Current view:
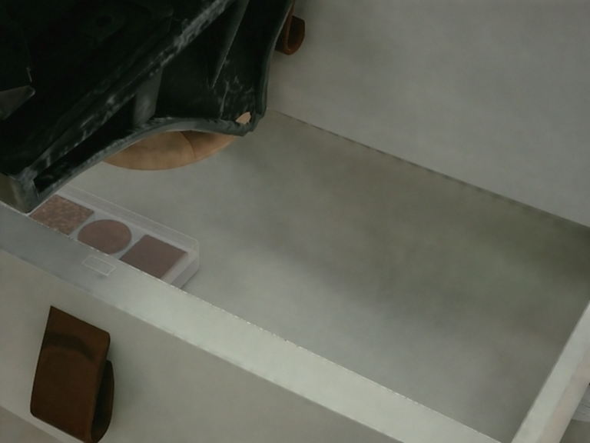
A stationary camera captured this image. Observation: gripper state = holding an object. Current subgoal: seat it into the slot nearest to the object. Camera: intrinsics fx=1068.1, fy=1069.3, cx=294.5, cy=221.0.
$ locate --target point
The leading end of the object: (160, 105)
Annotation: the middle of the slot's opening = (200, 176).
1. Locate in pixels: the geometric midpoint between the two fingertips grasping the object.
(160, 106)
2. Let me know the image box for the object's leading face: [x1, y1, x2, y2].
[67, 44, 254, 173]
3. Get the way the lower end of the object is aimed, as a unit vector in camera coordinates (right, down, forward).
[0.03, 0.66, 0.75]
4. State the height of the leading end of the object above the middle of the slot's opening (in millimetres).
11.8
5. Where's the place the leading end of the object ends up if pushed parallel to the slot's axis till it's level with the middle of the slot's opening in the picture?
(161, 137)
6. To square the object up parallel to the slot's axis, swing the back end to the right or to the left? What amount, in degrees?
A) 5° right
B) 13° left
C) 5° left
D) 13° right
A
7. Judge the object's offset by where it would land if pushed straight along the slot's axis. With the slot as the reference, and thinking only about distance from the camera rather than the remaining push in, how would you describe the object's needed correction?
Closer to the camera
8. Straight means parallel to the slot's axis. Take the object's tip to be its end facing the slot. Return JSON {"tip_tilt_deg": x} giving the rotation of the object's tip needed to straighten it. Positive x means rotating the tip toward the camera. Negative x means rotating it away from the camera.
{"tip_tilt_deg": 8}
